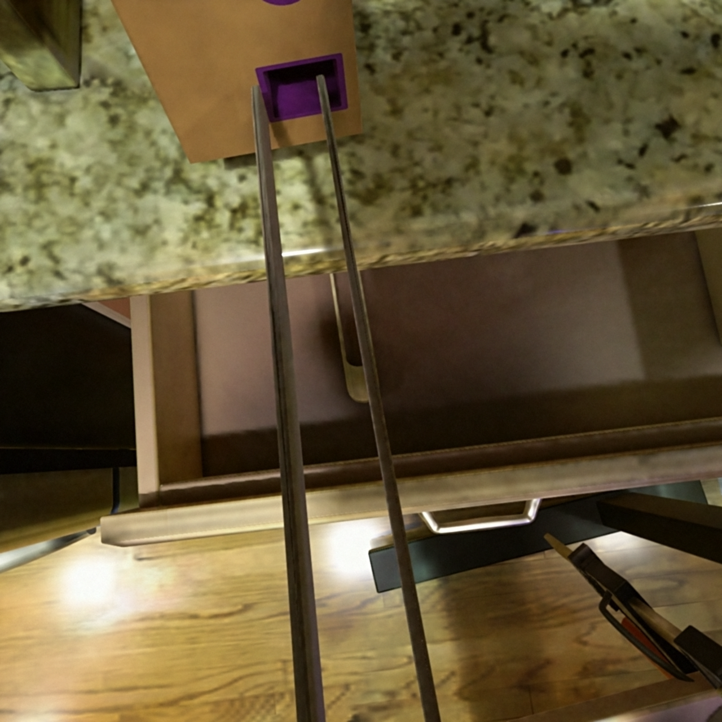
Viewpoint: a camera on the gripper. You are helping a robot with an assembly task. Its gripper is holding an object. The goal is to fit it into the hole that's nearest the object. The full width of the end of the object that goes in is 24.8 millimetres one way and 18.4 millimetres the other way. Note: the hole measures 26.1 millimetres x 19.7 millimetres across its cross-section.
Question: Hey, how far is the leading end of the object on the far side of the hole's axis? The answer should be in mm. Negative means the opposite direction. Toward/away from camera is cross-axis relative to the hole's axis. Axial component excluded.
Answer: -4.6
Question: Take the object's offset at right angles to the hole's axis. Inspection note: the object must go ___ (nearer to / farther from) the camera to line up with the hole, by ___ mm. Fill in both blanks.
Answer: Farther from, 4.6 mm
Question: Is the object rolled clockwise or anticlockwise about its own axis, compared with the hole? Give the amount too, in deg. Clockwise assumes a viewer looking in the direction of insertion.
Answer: Clockwise, 1 degree
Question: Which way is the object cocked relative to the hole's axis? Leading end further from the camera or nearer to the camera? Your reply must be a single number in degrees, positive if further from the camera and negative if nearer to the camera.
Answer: +5
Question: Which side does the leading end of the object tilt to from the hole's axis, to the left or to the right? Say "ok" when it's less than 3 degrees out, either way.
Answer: ok
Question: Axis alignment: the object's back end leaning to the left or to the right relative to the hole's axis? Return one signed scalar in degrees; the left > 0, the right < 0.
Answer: +1
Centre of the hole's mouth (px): [304, 89]
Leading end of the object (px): [291, 100]
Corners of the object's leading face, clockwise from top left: [250, 83], [323, 72], [329, 115], [262, 125]
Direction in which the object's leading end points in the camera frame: [-0.14, -0.86, 0.48]
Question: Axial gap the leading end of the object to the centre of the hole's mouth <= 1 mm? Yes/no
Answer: No
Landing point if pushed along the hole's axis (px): [288, 80]
